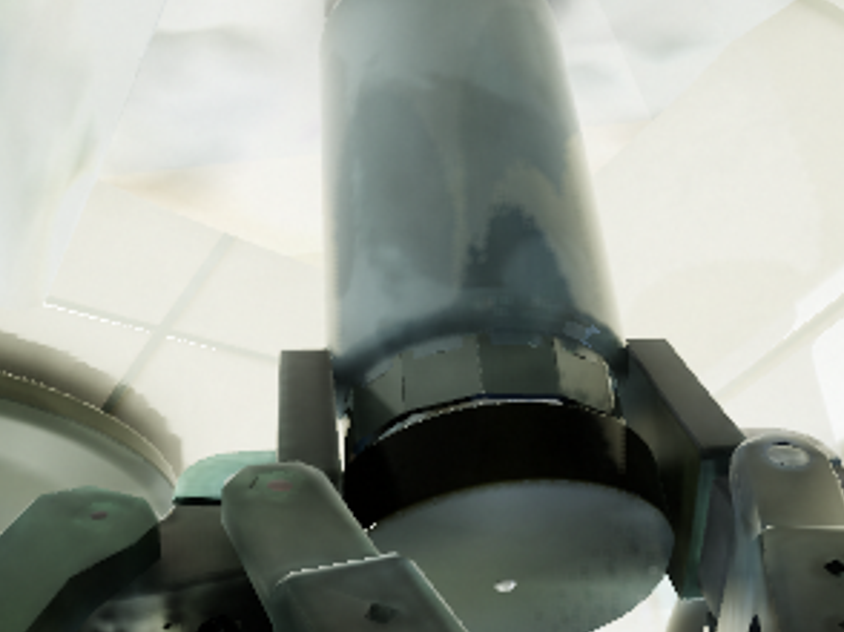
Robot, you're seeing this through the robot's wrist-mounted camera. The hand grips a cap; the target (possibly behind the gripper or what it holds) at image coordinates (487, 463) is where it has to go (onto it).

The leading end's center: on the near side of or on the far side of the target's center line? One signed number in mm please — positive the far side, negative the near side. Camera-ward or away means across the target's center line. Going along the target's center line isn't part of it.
0.0

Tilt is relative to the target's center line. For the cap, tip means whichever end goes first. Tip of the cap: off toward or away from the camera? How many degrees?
Away, 8°

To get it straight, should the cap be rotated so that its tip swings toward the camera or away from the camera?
Toward the camera
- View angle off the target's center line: 63 degrees

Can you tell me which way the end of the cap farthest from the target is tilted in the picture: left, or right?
Right
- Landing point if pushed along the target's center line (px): [488, 463]
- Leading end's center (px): [493, 504]
